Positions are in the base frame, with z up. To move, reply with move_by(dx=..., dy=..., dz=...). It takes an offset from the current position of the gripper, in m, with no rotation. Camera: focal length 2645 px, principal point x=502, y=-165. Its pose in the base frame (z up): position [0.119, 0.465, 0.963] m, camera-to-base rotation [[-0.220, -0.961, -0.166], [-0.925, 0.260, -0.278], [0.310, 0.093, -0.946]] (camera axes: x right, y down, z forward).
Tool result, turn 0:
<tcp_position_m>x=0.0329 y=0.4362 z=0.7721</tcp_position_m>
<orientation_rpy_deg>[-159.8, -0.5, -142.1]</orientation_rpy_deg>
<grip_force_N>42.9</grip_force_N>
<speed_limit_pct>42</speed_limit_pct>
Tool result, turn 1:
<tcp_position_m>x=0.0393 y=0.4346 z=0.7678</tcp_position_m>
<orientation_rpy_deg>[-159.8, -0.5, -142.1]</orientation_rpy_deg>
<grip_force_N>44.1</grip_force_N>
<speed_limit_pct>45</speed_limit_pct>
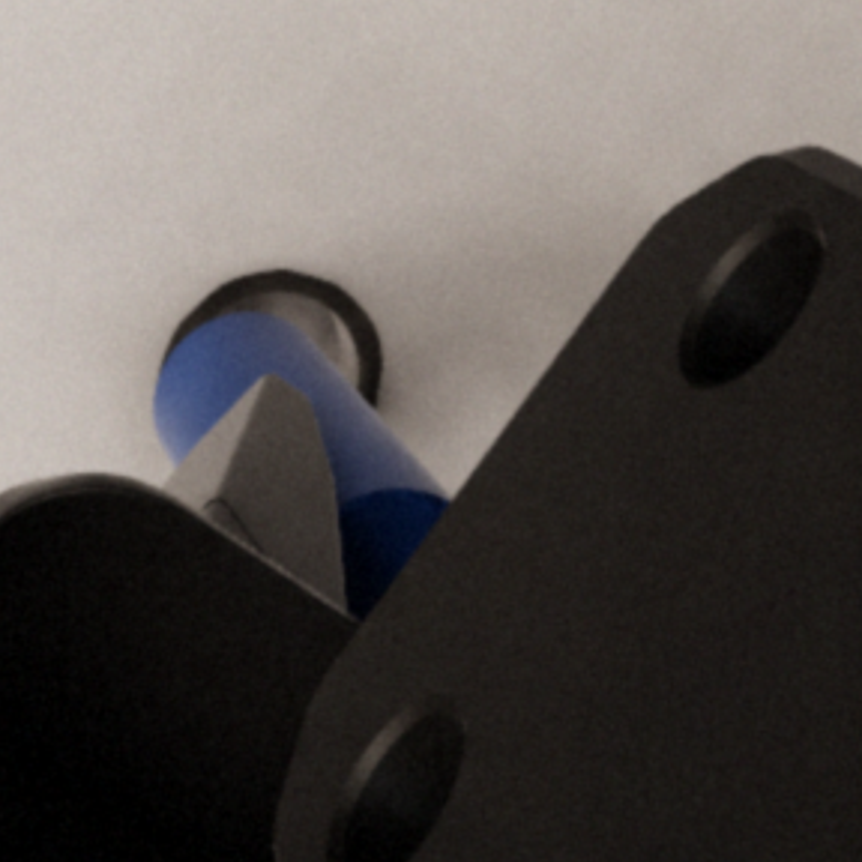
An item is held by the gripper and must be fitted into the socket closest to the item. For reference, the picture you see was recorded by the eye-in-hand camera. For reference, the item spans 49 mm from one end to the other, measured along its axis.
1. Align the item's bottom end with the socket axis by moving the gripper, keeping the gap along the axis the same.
move_by(dx=-0.0018, dy=-0.0038, dz=0.0000)

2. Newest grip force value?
44.1 N

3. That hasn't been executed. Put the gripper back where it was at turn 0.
move_by(dx=-0.0064, dy=0.0016, dz=0.0043)

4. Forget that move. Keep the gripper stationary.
move_by(dx=0.0000, dy=0.0000, dz=0.0000)
